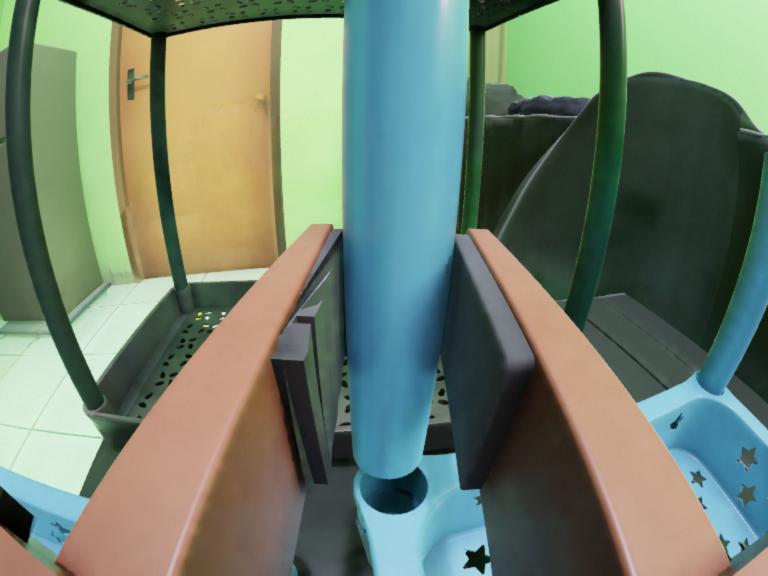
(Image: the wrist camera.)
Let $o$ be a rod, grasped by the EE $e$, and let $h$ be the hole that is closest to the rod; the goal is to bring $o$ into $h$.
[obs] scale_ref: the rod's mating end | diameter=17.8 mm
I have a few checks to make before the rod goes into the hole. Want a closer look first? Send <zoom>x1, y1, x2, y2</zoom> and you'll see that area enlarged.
<zoom>240, 226, 590, 576</zoom>
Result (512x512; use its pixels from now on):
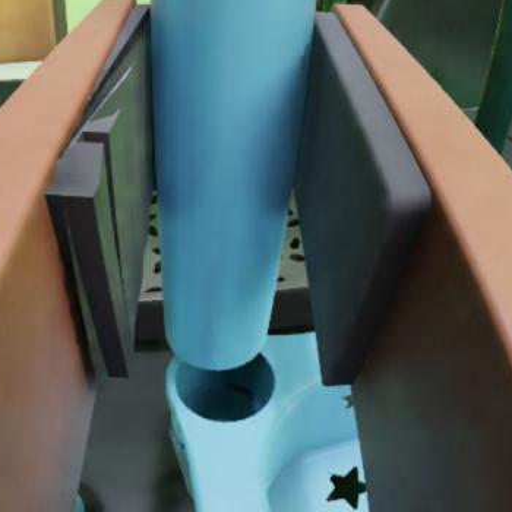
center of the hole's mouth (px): (225, 378)
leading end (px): (215, 334)
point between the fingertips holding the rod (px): (230, 95)
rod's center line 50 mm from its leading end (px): (230, 60)
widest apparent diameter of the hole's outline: 99 px
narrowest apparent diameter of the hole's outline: 80 px
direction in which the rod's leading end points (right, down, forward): [-0.03, 0.93, 0.38]
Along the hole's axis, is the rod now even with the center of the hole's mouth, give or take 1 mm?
no
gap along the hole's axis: 14.4 mm
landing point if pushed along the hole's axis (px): (213, 375)
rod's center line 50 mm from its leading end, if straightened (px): (228, 70)
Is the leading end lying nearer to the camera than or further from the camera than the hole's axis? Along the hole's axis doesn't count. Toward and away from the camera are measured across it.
further
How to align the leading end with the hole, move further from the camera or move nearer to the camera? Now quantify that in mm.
nearer, 0.7 mm
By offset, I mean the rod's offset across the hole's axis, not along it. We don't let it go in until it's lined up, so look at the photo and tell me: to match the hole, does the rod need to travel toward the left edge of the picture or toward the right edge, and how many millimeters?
Toward the right edge, 2.3 mm
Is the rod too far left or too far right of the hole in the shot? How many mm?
Left, 2.3 mm
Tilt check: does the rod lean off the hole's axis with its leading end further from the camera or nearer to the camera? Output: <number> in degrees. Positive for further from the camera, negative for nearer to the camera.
-4
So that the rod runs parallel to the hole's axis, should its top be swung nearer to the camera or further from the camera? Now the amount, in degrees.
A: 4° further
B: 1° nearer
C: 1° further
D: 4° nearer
D
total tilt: 4°
